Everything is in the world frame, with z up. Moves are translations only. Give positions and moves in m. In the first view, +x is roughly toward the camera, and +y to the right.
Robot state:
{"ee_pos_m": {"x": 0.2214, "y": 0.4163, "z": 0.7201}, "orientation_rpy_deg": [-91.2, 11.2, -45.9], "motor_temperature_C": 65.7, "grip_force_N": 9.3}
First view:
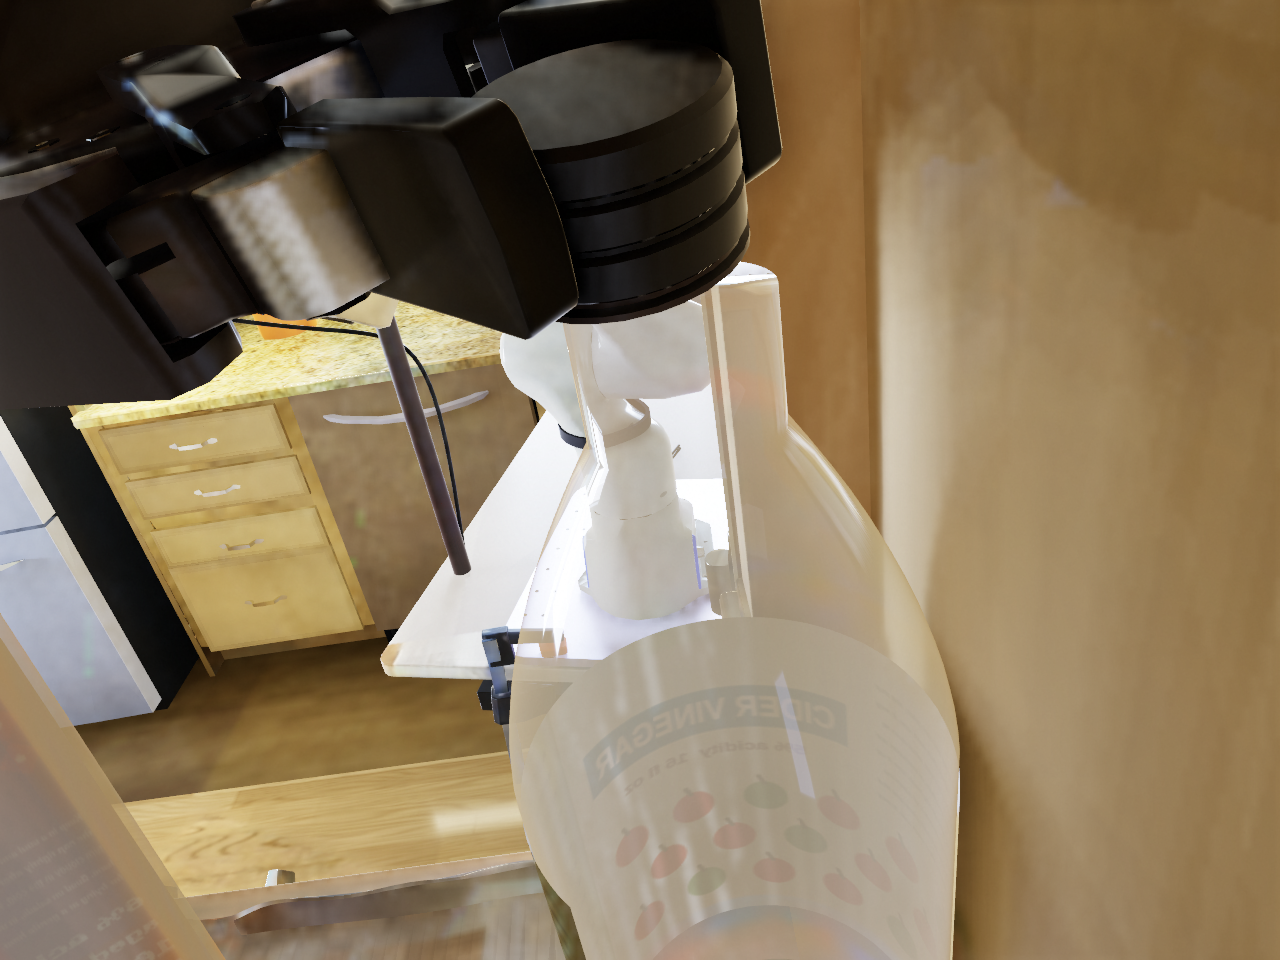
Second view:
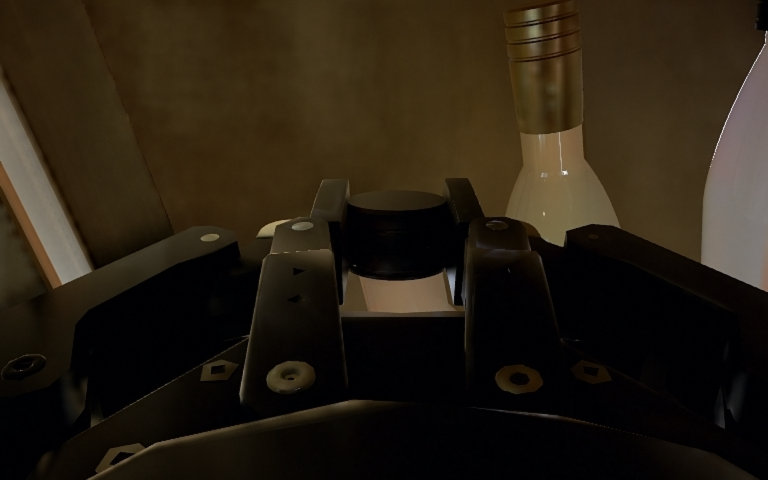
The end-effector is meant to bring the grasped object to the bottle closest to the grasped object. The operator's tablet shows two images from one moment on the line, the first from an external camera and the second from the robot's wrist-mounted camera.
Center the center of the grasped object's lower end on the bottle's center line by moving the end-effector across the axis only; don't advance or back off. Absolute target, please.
{"x": 0.2263, "y": 0.4209, "z": 0.7201}
